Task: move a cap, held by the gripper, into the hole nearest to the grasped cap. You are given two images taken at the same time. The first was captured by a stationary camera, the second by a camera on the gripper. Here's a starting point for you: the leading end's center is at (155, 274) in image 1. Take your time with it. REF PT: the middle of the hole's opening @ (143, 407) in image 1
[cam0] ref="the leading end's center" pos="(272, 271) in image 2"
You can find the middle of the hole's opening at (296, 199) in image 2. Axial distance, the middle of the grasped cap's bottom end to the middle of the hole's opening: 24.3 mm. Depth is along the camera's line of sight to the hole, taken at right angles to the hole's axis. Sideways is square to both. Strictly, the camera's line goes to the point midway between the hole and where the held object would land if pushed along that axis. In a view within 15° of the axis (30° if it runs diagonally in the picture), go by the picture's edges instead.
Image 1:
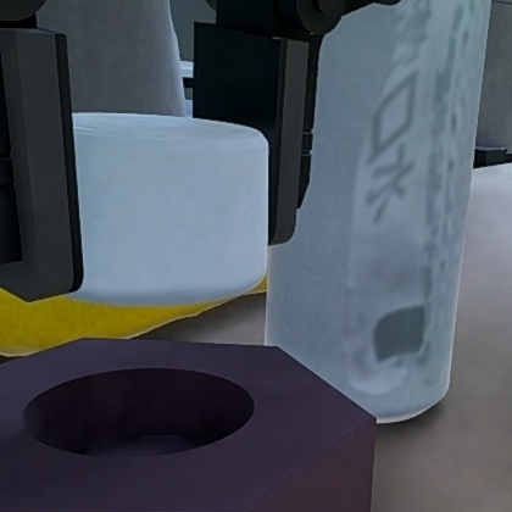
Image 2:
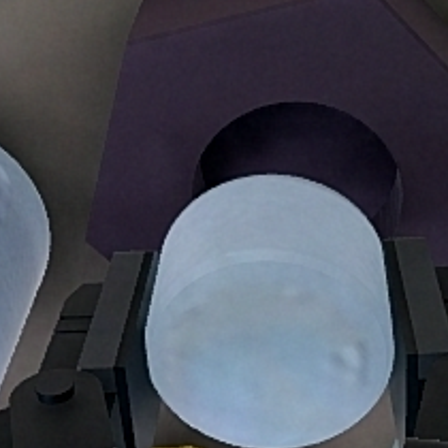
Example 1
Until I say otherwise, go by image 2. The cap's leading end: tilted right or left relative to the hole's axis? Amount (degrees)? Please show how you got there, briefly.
Leading end at (272, 271)
20 mm back along its center line: (269, 342)
If it were straight, that would be at (266, 342)
The difference has a component of 2.4 px right
At about 6.57 px/mm, that's 2.4 / 6.57 = 0.4 mm
Its back end leans asin(0.4 / 20) = 1° that way, so its leading end points left
Answer: Left, 1°
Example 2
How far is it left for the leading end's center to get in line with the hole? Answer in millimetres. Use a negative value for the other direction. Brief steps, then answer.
Leading end at (272, 271), hole at (296, 199)
Gap along the axis ≈ 24.3 mm
Pushed straight in, it lands at (278, 198)
Its miss has a component of 17.4 px left
Scale that way ≈ 5.45 px/mm
Offset = 17.4 / 5.45 = 3.2 mm
Answer: -3.2
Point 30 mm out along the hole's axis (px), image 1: (137, 243)
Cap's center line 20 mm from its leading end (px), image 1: (149, 156)
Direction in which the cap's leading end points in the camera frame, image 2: [0.06, -0.58, 0.81]
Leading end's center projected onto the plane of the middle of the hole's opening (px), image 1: (159, 402)
